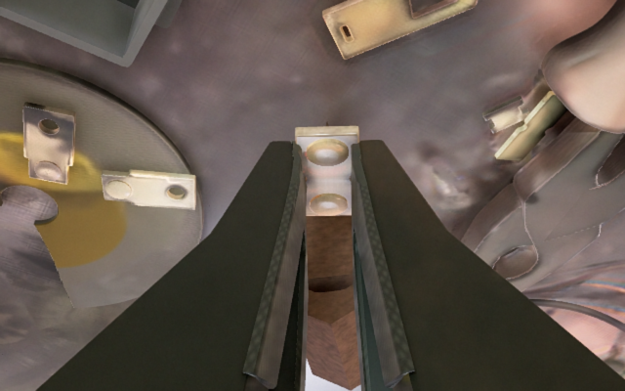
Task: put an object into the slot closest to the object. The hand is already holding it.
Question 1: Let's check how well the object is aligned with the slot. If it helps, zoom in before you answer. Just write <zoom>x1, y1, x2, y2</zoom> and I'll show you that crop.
<zoom>150, 61, 480, 391</zoom>
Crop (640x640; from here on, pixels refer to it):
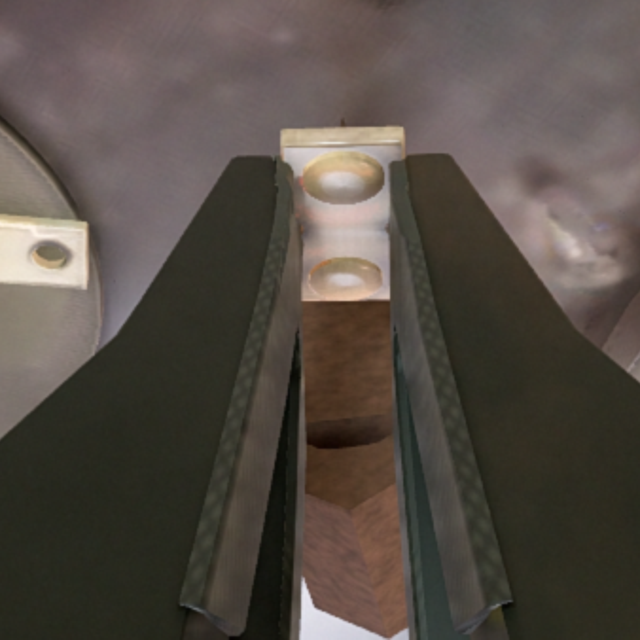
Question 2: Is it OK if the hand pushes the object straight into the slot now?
No. Swing the object's back end 7° left and 13° away from the camera, pivoting on its leading end. Shift the object 3.2 mm left and 4.6 mm away from the camera. Then push it straight in.
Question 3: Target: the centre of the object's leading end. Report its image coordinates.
(346, 298)
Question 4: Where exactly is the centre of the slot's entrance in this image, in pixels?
(348, 432)
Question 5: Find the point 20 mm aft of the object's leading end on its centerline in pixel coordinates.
(343, 166)
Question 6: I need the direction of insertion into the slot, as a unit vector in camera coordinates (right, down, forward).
[0.19, 0.69, 0.70]
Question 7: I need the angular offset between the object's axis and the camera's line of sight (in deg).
32°
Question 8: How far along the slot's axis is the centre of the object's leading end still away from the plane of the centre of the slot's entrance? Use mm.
24.9 mm
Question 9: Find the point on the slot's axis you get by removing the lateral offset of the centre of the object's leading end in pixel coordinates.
(303, 273)
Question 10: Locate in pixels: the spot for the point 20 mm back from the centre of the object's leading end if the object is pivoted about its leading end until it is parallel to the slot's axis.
(304, 133)
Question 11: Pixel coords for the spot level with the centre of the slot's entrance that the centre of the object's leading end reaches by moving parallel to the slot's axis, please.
(387, 457)
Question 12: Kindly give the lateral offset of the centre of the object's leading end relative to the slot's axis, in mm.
5.6 mm
